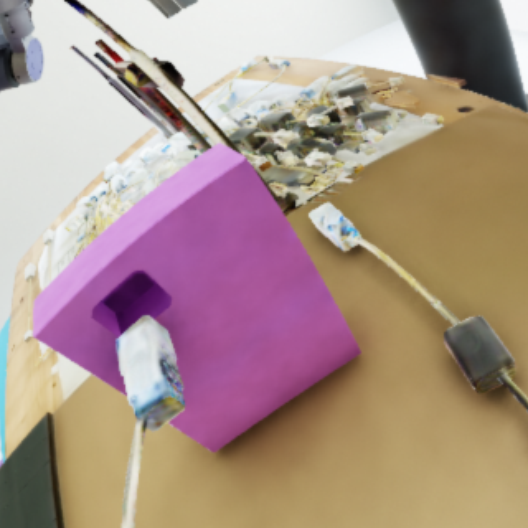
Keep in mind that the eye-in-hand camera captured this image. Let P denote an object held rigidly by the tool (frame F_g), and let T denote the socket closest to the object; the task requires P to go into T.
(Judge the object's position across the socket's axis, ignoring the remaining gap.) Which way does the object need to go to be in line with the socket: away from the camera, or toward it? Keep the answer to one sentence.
It needs to go toward the camera.
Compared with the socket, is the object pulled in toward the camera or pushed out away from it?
Pushed out
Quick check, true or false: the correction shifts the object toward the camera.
True
